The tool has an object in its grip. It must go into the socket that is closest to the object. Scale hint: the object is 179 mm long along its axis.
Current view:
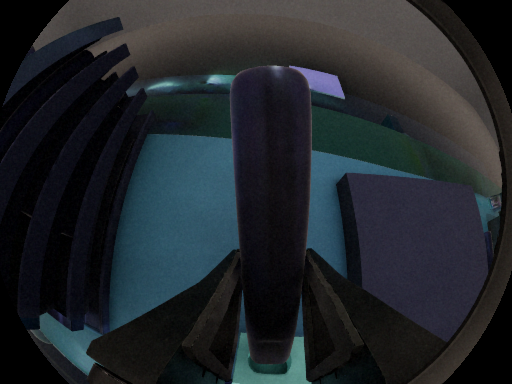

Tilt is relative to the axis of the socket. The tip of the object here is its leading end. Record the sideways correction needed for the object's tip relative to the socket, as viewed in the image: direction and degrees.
Left, 6.9°
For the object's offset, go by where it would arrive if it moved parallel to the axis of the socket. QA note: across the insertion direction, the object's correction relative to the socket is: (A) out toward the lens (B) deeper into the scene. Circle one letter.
A
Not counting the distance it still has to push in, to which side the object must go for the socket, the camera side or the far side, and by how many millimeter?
To the camera side, 1.8 mm.
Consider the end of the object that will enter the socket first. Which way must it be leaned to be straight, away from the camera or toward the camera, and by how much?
Toward the camera, 8.5°
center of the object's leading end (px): (270, 350)
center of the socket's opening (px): (269, 359)
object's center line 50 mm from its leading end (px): (271, 317)
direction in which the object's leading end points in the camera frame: [0.03, 0.97, 0.25]
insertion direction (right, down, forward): [-0.13, 0.98, 0.16]
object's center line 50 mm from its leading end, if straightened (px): (283, 312)
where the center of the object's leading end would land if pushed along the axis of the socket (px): (267, 356)
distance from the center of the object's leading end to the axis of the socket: 3.1 mm
